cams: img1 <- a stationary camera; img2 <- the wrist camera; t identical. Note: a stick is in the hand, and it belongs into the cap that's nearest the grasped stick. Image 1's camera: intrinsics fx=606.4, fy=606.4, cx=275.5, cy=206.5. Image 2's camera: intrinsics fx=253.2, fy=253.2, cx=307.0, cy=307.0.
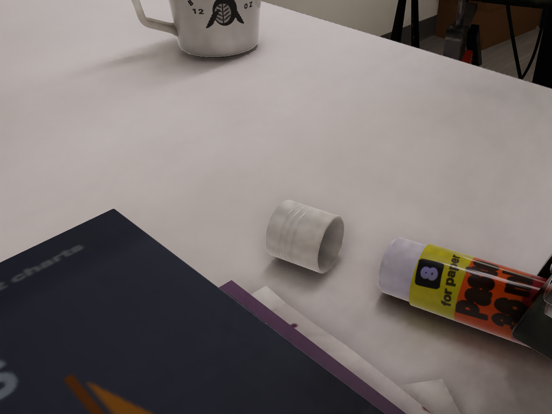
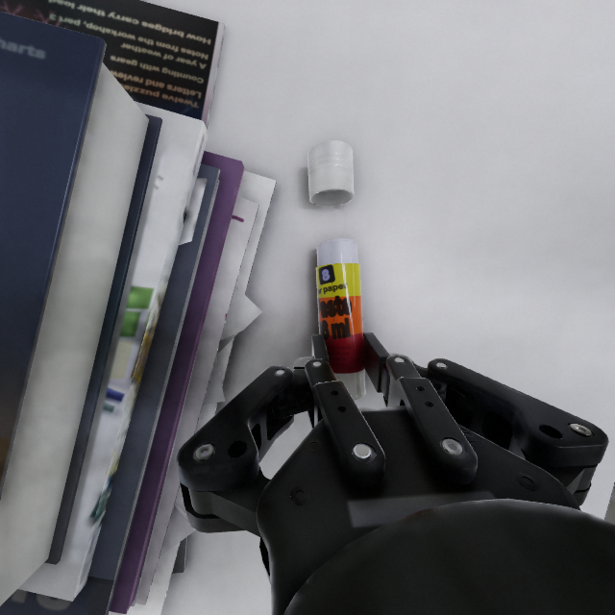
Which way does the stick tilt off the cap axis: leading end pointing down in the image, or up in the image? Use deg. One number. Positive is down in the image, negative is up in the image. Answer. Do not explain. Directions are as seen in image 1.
1
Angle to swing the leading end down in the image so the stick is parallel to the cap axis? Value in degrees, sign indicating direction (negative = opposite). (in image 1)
-1
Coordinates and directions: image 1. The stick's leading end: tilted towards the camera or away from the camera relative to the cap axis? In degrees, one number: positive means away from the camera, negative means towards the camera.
0
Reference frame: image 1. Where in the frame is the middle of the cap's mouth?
x=331, y=245
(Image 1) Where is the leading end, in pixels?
x=387, y=263
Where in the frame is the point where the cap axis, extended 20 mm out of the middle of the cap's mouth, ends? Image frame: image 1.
x=369, y=258
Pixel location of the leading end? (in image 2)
x=336, y=242
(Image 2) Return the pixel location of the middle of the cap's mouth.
x=331, y=198
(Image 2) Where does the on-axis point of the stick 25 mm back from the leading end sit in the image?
x=338, y=280
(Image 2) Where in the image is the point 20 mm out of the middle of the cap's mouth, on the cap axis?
x=332, y=229
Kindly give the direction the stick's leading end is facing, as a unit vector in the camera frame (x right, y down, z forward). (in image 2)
[-0.05, -1.00, -0.02]
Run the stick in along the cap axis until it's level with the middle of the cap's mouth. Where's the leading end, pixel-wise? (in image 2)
x=334, y=199
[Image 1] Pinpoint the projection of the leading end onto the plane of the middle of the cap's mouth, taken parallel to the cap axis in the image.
x=333, y=244
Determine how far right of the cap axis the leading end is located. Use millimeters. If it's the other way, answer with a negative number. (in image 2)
2.3
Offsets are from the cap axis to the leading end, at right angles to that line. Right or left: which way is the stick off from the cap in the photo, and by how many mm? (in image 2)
Right, 2.3 mm
